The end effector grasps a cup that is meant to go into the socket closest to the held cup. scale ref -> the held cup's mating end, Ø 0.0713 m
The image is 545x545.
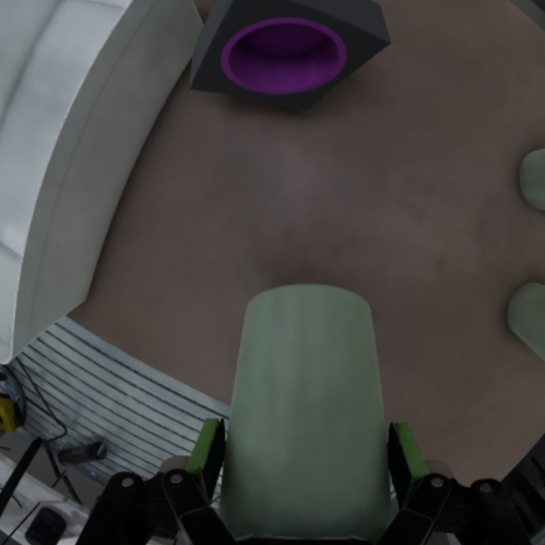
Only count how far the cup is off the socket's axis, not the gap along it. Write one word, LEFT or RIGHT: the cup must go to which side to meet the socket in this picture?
LEFT
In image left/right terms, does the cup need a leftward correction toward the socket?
Yes
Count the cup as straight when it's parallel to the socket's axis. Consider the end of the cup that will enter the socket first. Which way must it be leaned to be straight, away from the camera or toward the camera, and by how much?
Toward the camera, 26°
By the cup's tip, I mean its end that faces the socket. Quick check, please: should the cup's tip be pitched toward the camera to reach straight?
Yes
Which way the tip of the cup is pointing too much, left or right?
It points too much to the right.
